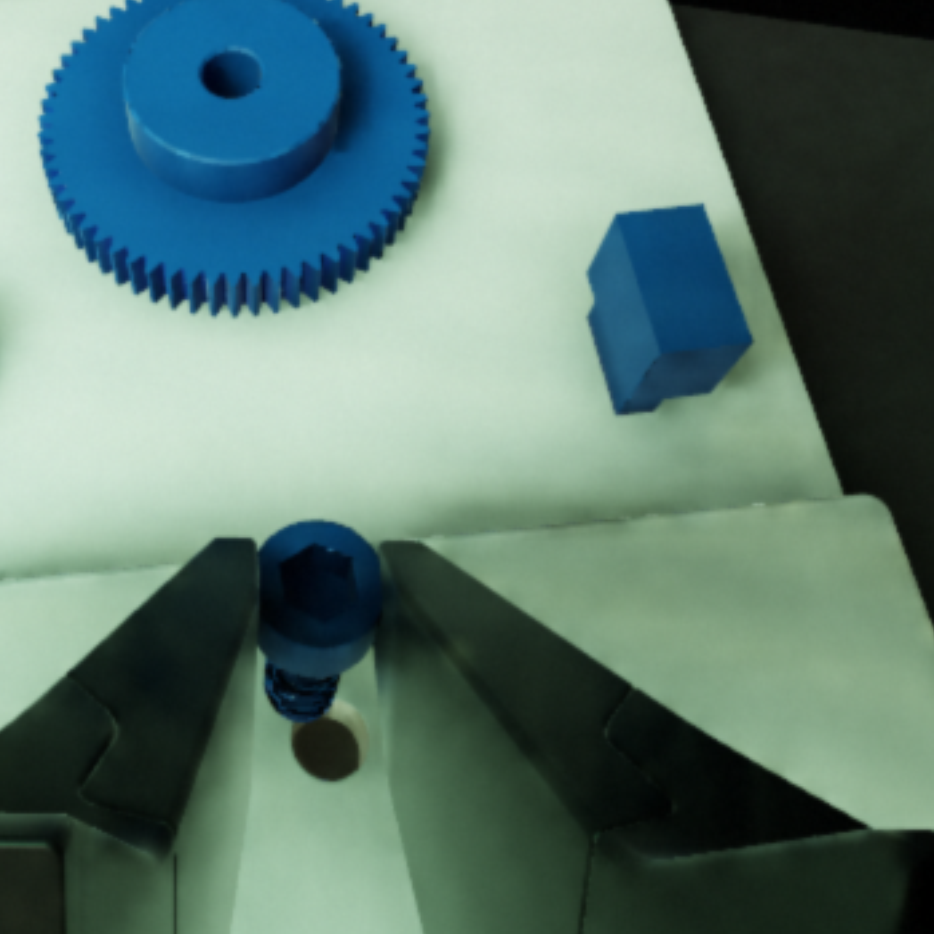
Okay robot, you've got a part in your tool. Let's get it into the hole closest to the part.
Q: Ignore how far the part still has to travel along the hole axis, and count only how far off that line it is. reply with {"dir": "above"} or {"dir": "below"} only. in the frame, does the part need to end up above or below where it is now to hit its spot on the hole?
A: {"dir": "below"}
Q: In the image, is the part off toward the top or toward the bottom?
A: Top
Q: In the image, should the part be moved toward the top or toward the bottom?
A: Bottom
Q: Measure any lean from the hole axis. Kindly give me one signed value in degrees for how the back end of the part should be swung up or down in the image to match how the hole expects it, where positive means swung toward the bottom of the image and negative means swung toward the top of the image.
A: +9°
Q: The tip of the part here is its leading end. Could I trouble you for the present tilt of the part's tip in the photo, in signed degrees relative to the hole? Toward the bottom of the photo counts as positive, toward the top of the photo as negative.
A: +9°
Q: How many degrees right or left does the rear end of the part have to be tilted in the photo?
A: 2° left.
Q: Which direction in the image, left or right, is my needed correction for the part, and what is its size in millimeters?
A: Right, 3.8 mm
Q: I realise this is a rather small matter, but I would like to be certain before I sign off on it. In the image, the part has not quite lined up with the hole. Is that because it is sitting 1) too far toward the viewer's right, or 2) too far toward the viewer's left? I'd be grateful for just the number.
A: 2
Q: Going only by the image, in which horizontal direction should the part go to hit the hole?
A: Rightward
